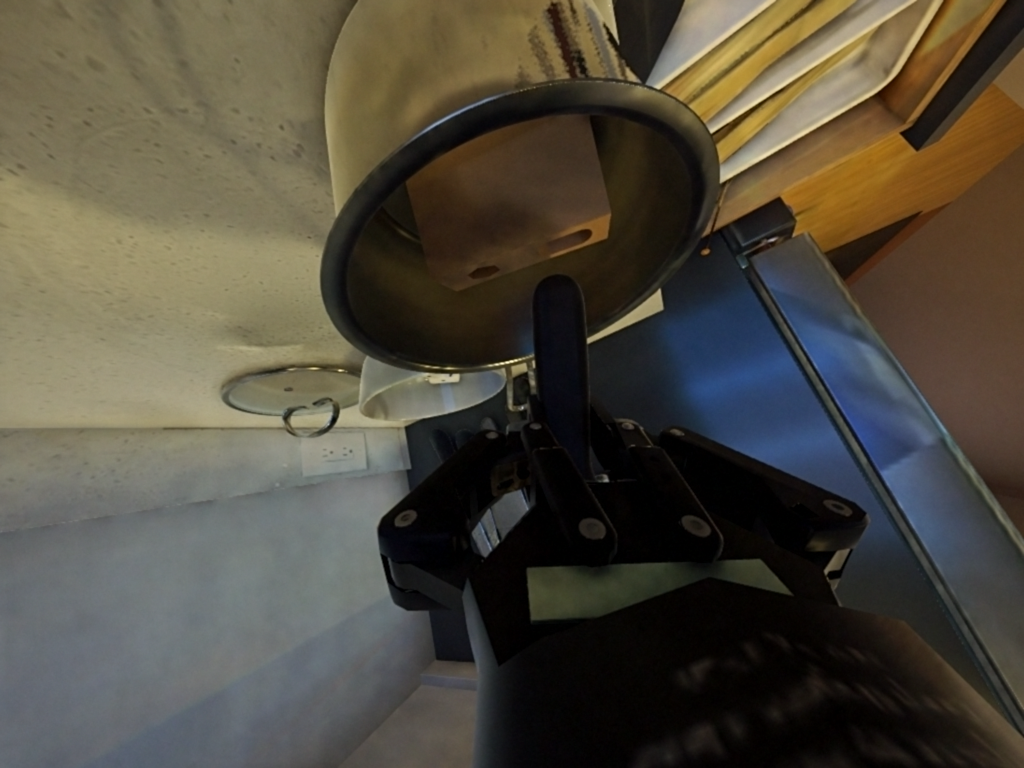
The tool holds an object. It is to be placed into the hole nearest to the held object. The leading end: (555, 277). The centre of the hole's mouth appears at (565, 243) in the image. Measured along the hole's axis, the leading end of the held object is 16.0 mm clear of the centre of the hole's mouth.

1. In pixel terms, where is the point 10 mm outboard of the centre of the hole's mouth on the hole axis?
(569, 260)

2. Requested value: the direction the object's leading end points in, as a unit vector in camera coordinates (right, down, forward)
[-0.04, -0.99, 0.15]

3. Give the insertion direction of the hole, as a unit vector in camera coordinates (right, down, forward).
[-0.25, -0.97, -0.05]

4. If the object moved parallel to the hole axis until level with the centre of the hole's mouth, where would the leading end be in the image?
(548, 249)

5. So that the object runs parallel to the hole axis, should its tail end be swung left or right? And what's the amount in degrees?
9° right

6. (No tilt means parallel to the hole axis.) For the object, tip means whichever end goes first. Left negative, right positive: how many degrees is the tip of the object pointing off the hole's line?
9°

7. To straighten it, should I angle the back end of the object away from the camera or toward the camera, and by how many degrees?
Away from the camera, 14 degrees

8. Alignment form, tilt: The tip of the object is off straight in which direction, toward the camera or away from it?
The tip is off straight by 14° away from the camera.

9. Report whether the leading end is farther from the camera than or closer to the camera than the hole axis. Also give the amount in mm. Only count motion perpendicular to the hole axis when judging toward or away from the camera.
1.8 mm farther

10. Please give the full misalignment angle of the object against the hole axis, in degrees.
16
